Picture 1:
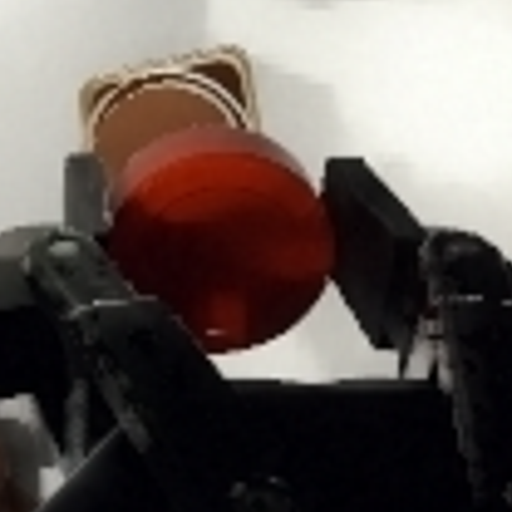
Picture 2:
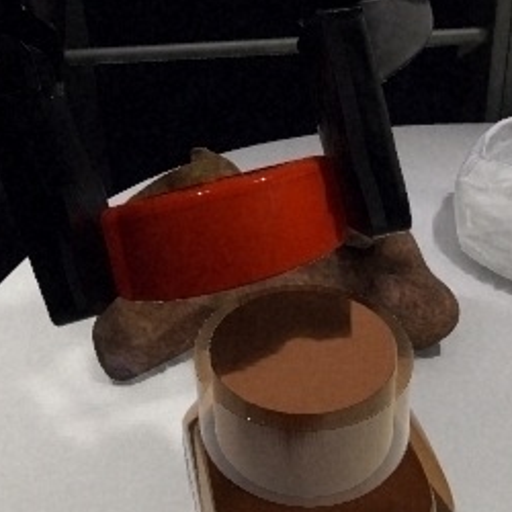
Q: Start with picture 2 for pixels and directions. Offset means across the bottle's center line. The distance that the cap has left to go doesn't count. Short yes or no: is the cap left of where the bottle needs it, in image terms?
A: Yes
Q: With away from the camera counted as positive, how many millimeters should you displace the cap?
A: -10.5 mm
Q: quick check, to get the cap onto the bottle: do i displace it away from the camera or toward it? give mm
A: toward the camera, 10.5 mm
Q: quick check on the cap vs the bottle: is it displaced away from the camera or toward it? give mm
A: away from the camera, 10.5 mm
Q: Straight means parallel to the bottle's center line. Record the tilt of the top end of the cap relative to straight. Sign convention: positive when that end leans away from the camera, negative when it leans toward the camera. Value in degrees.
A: 14°
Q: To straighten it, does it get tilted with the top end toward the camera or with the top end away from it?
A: Top toward
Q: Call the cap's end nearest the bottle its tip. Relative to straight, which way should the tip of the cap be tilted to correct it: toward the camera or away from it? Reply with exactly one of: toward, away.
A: away
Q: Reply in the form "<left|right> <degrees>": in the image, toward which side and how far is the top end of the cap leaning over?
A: left 11
